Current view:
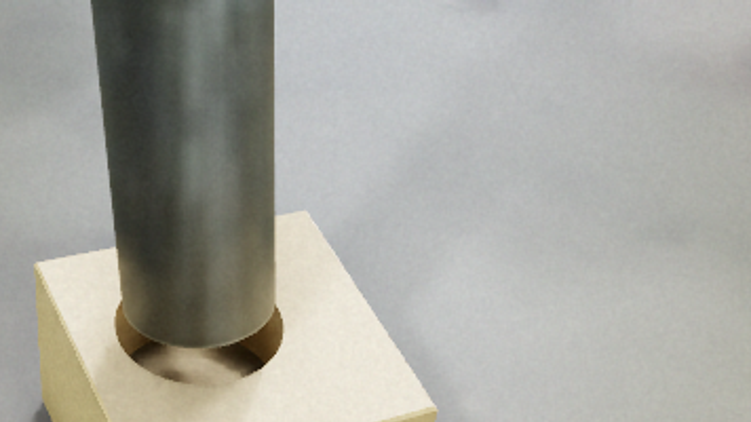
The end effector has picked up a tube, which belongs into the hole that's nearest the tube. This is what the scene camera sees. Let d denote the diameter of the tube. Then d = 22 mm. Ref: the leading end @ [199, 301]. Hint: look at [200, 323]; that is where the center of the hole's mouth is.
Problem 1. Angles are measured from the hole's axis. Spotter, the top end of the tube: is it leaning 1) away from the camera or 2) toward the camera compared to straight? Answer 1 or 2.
1

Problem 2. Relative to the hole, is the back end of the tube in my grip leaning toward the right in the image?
No

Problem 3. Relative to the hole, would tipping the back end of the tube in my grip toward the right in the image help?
Yes
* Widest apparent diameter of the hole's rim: 169 px
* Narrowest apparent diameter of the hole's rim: 116 px
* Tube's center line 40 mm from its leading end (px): [186, 53]
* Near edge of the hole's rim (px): [196, 384]
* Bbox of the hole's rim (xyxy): [114, 267, 283, 384]
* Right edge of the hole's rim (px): [283, 329]
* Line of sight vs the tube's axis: 52 deg
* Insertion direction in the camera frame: [-0.20, 0.68, 0.71]
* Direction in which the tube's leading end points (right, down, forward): [-0.10, 0.75, 0.66]
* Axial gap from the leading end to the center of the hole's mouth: 4.6 mm
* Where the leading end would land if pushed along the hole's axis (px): [198, 323]
